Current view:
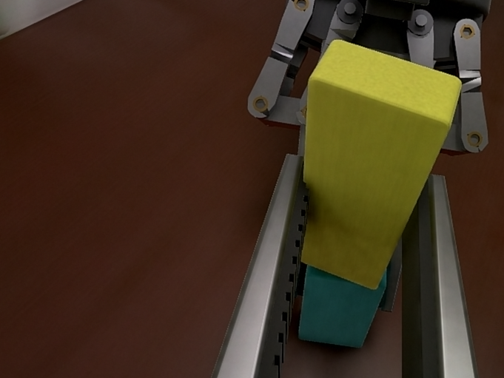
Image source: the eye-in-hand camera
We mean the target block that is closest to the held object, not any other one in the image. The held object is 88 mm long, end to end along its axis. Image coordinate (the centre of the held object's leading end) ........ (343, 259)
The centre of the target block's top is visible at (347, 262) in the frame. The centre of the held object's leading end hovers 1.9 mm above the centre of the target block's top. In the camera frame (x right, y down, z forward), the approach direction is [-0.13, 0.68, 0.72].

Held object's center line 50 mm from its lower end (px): (362, 183)
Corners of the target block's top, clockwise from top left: (312, 239), (387, 250), (386, 286), (305, 275)
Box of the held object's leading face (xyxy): [298, 229, 386, 291]
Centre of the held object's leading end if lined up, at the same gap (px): (348, 259)
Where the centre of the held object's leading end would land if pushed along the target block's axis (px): (342, 262)
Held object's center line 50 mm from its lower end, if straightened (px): (364, 167)
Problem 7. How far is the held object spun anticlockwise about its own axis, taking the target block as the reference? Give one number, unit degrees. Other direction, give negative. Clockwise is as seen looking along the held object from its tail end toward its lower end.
-14
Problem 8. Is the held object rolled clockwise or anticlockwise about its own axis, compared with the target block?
Clockwise
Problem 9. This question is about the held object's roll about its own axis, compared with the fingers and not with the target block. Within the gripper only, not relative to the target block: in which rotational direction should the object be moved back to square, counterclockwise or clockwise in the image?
Counterclockwise
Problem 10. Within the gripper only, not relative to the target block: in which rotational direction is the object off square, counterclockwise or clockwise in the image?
Clockwise
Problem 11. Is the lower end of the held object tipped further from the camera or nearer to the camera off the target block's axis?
Further
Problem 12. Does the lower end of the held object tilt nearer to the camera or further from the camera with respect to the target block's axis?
Further
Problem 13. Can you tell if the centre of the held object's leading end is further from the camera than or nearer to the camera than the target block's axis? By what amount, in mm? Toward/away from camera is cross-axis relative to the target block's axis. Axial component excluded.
0 mm
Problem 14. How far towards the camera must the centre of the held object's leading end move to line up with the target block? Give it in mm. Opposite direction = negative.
0
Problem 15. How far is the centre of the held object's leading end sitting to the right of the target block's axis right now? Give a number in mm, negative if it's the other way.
-2
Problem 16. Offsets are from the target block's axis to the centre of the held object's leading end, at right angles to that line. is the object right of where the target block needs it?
no
